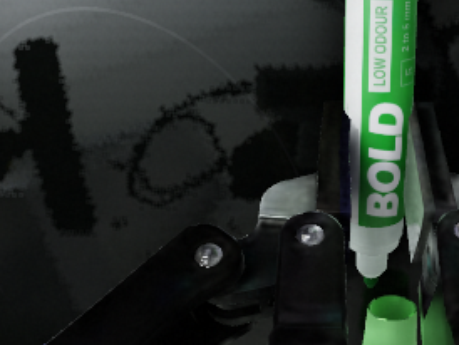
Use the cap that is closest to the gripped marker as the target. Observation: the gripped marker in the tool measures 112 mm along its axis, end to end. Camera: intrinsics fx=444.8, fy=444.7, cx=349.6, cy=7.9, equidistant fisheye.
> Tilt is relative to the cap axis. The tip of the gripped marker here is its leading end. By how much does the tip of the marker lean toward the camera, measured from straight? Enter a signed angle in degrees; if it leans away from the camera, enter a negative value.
-10°

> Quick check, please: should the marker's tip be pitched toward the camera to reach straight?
Yes

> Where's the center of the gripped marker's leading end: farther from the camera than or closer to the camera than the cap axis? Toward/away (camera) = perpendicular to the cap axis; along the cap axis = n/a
Farther
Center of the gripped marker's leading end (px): (370, 286)
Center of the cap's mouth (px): (392, 307)
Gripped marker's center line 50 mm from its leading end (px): (376, 148)
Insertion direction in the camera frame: [-0.02, 1.00, -0.05]
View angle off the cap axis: 55°
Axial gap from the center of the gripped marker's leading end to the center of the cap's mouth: 5.5 mm
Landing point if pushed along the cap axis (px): (369, 300)
